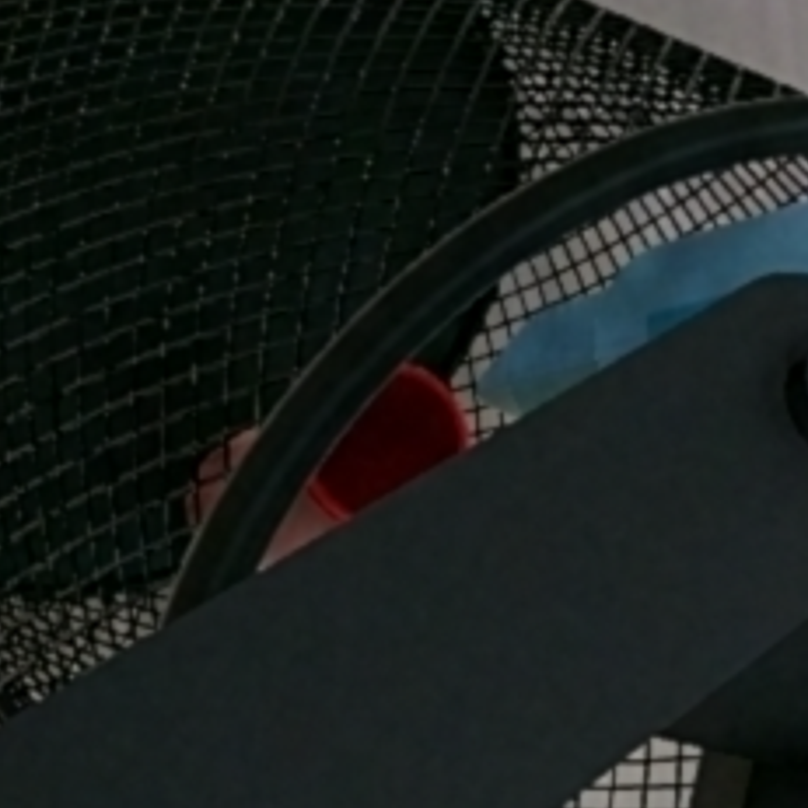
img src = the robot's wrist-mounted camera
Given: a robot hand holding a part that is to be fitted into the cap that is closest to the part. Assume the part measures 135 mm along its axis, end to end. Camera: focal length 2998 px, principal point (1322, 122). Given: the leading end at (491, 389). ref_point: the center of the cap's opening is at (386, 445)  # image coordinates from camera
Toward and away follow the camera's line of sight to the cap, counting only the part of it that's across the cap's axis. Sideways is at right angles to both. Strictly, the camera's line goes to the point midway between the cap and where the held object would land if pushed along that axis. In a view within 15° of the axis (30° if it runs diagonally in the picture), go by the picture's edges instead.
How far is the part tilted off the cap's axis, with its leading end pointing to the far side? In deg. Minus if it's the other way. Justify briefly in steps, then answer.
Leading end at (491, 389)
20 mm back along its center line: (598, 364)
If it were straight, that would be at (578, 349)
The difference has a component of 12.5 px to the far side
At about 11.72 px/mm, that's 12.5 / 11.72 = 1.1 mm
Its back end leans asin(1.1 / 20) = 3° that way, so its leading end points to the near side
Answer: -3
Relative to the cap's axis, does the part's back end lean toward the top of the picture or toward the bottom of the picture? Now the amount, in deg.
Down, 5°
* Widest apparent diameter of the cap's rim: 150 px
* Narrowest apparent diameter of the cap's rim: 146 px
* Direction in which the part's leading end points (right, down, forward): [-0.64, 0.17, 0.75]
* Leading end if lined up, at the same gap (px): (493, 398)
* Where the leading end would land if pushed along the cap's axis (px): (385, 437)
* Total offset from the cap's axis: 0.8 mm
